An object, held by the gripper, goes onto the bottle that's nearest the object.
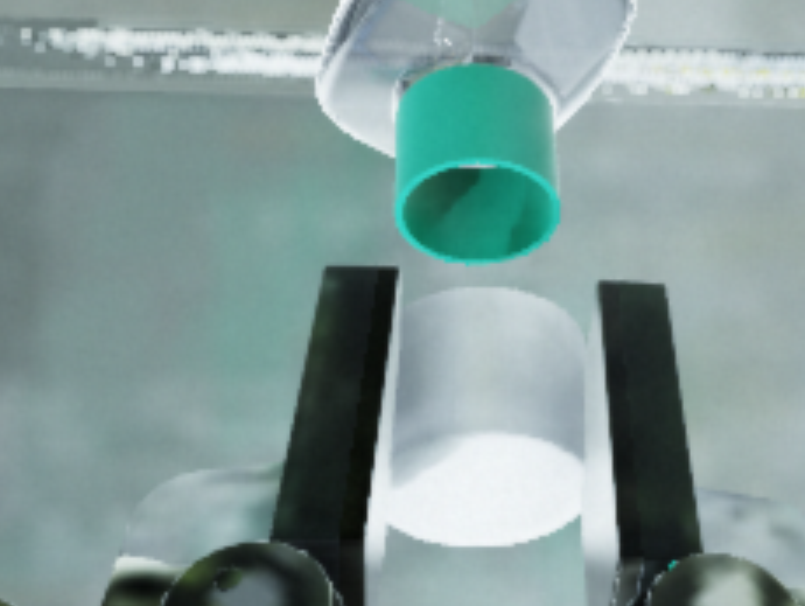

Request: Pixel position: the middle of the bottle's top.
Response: [478, 214]
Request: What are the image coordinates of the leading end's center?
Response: [480, 352]
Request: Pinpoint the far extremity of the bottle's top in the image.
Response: [480, 265]
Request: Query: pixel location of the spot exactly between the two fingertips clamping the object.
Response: [488, 359]
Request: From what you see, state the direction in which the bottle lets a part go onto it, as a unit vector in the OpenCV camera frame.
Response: [-0.09, -0.81, 0.57]
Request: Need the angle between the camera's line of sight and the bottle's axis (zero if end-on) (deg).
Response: 51°
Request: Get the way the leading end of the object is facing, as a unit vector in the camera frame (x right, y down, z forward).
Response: [-0.08, -0.78, 0.62]
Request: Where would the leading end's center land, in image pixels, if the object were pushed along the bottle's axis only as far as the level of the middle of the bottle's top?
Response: [475, 199]
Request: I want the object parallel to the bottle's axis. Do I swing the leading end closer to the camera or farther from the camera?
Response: closer
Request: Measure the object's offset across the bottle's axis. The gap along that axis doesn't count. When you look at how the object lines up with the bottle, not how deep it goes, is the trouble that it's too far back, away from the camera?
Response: No
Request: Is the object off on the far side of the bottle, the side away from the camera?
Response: No
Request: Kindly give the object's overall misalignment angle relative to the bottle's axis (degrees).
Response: 3°
